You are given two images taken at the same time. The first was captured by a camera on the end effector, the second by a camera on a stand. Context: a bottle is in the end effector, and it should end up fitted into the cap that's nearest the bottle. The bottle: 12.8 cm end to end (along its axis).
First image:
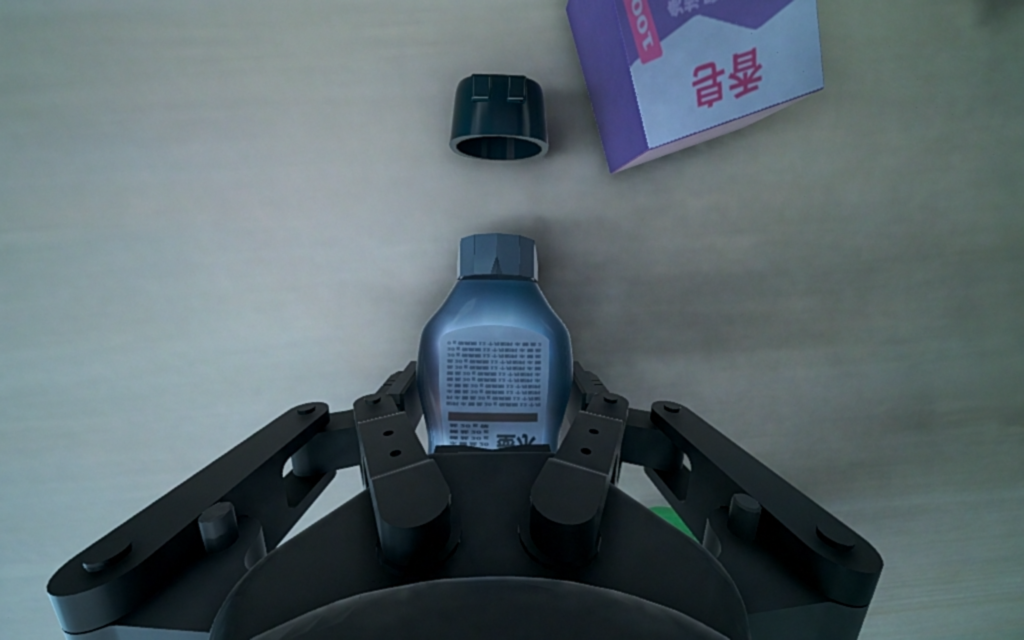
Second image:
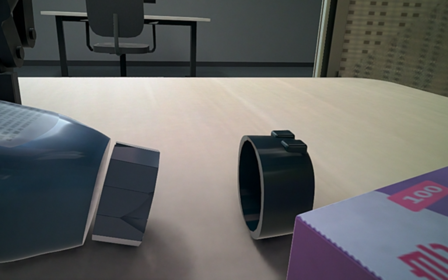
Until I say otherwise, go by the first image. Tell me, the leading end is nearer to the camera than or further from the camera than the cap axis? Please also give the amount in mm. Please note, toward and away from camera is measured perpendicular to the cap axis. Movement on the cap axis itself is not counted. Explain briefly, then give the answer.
The first image: leading end at (497, 244), cap at (499, 149)
The second image: leading end at (149, 196), cap at (248, 185)
Let g be the gap along the axis, d the offset away from the first image's camera, and s the offset to the right in the first image
s ≈ -0.2 mm
In the first image it looks 36.9 mm out along the axis: 0.97 g + 0.25 d = 36.9
In the second image it looks 2.2 mm across the axis (down is positive): 0.89 d + 0.46 s = 2.2
Solving: g = 37.4 mm, d = 2.6 mm
Final answer: 2.6 mm further
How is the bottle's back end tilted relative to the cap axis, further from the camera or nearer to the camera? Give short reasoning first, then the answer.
If it were straight, the bottle would be seen about 91° from end-on
It's seen about 75° from end-on
Its back end leans 91 - 75 = 16° nearer to the camera, so its leading end points further from the camera
Final answer: Nearer
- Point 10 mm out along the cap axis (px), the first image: (499, 176)
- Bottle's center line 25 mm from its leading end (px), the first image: (496, 300)
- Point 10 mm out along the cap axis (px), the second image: (223, 186)
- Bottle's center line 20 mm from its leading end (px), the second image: (92, 186)
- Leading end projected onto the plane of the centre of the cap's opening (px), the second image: (248, 190)
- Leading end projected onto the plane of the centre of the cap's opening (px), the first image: (498, 151)
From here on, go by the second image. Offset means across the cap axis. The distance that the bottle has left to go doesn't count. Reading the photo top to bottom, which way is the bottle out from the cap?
Toward the bottom
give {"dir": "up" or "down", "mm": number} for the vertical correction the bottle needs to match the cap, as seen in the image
{"dir": "up", "mm": 2.2}
